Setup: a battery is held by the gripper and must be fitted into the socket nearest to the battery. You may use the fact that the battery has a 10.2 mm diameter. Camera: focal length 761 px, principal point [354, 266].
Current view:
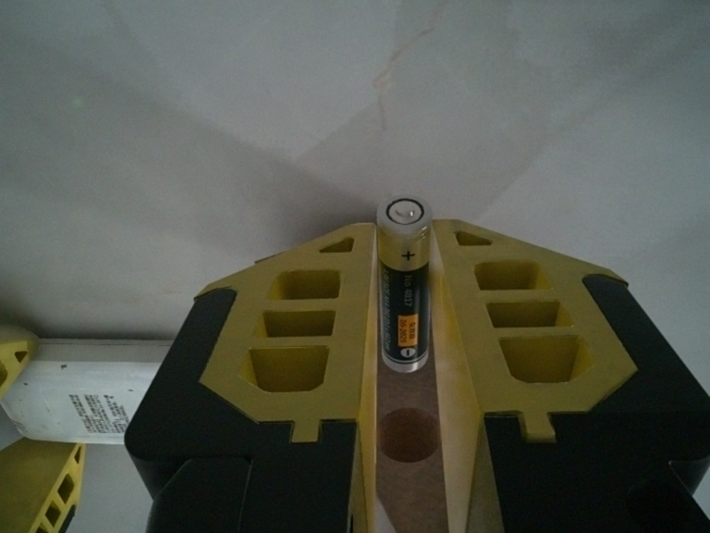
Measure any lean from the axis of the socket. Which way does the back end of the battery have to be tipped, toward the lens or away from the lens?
Away from the lens
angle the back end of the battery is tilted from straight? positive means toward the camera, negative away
+4.7°
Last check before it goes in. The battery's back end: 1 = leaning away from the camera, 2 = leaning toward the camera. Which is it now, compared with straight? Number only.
2
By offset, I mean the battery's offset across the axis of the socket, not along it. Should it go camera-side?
Yes.
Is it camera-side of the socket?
No.
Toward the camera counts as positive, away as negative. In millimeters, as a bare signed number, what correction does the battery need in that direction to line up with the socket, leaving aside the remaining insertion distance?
3.2
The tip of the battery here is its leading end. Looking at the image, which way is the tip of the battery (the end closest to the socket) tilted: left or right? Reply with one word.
left
